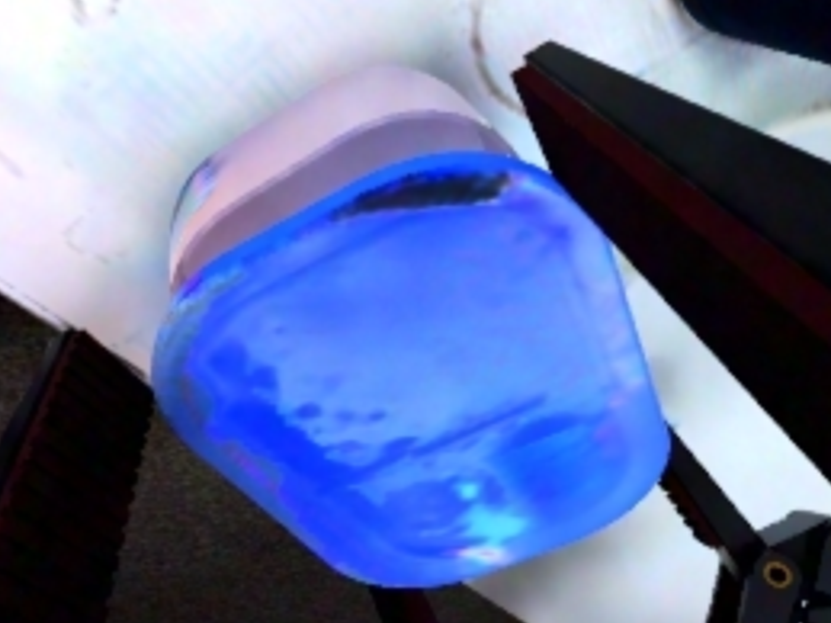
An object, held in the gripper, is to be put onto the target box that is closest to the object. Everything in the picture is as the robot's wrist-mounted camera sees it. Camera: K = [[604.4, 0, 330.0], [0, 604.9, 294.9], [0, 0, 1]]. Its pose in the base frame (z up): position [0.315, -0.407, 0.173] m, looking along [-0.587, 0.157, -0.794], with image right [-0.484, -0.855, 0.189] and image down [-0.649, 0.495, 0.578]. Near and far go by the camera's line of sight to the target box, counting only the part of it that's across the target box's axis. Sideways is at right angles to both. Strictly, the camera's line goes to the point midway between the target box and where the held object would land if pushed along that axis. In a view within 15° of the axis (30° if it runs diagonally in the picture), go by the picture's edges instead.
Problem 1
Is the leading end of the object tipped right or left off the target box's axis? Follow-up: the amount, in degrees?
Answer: Right, 5 degrees

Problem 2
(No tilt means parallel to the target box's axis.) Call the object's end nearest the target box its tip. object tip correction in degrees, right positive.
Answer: -5

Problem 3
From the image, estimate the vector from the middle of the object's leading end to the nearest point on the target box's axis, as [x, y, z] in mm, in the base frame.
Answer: [-0.2, -0.8, 0.0]

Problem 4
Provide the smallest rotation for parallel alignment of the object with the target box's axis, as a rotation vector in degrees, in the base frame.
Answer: [5, -1, 0]

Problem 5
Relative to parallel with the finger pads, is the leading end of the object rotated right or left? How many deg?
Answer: Hard to tell from this view: probably between 13 degrees left and 16 degrees right. I'd look again from closer, or from another side.

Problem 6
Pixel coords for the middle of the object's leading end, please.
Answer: [435, 421]

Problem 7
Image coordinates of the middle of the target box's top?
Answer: [408, 353]

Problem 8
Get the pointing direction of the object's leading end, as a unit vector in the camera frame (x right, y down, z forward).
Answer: [-0.10, -0.61, 0.79]

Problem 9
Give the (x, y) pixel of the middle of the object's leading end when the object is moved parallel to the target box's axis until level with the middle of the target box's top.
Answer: [405, 354]

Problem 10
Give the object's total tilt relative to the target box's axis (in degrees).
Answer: 5 degrees
